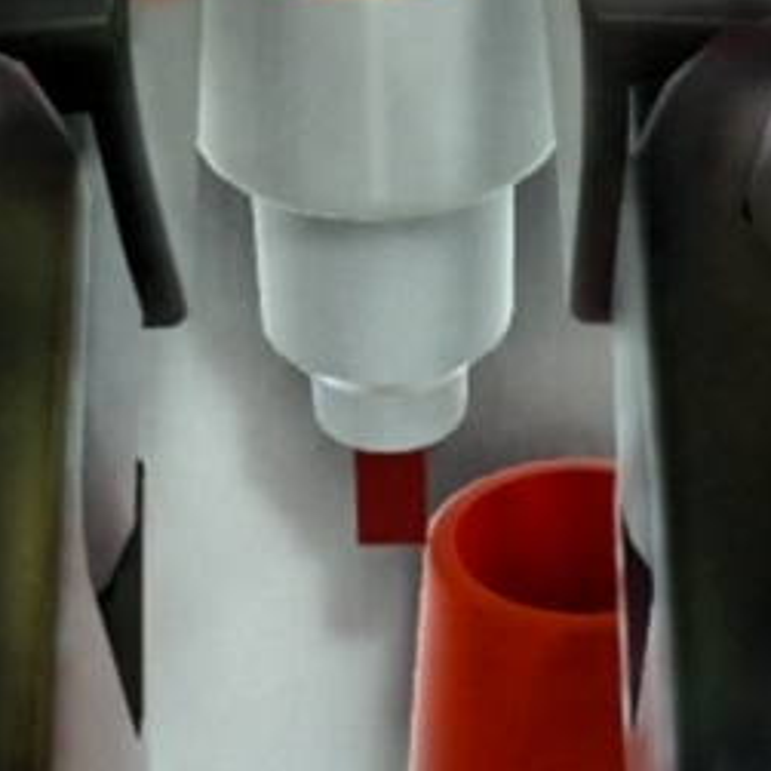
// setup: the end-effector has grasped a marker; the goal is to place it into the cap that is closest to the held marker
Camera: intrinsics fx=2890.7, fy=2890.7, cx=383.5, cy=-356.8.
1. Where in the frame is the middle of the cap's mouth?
(581, 539)
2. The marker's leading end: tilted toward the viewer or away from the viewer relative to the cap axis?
away
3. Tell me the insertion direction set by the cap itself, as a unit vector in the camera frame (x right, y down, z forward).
[0.03, 0.96, 0.27]
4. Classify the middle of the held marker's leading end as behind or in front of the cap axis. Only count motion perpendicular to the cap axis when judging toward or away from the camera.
in front
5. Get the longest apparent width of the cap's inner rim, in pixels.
255 px
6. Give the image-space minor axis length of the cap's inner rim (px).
143 px
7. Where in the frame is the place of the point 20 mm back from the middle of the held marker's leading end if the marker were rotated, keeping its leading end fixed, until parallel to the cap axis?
(380, 123)
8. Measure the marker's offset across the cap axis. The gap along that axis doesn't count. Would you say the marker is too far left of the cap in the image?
Yes
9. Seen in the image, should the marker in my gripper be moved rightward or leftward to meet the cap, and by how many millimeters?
Rightward, 9 mm
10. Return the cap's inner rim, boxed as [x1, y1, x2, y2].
[455, 471, 709, 614]
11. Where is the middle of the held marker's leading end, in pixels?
(393, 524)
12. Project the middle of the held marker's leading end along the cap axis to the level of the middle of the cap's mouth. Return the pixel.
(395, 586)
